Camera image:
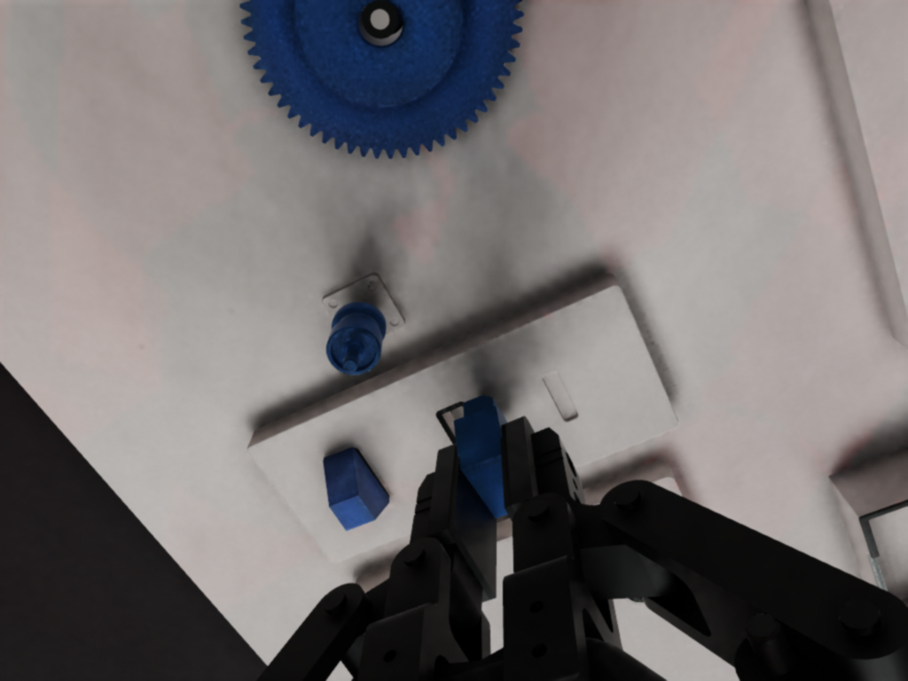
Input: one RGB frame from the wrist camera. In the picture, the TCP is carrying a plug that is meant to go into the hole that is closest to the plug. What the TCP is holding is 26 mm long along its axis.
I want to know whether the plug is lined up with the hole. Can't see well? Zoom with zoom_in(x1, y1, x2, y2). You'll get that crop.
zoom_in(380, 310, 580, 510)
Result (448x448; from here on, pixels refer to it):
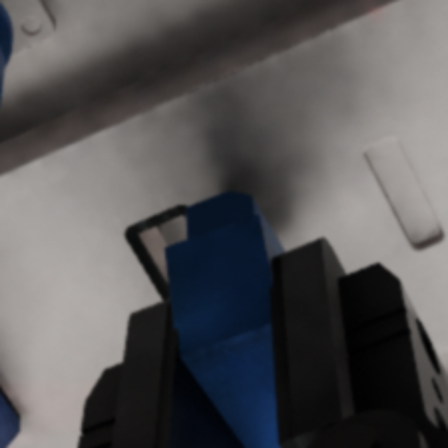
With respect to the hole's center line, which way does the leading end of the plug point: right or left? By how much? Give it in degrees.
2° left
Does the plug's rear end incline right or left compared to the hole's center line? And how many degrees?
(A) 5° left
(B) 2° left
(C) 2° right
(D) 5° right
C
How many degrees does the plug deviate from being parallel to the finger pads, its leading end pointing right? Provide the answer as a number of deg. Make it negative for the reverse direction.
0
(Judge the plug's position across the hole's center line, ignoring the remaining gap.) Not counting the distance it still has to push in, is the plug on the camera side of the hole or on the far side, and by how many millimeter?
On the camera side, 7.8 mm.
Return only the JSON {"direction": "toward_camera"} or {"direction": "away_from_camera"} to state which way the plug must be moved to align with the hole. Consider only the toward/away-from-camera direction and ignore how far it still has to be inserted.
{"direction": "away_from_camera"}
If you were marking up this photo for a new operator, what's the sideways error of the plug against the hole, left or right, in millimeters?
Right, 5.4 mm
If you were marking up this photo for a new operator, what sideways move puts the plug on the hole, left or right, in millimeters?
Left, 5.4 mm
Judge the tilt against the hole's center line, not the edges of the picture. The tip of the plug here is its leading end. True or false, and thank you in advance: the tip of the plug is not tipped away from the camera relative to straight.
True
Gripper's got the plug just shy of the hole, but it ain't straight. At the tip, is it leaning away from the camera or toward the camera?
Toward
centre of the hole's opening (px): (202, 274)
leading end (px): (243, 241)
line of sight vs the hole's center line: 34°
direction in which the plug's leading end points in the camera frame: [-0.06, -0.59, 0.81]
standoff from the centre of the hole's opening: 5.0 mm
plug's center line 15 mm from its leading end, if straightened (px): (249, 311)
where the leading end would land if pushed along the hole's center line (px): (241, 219)
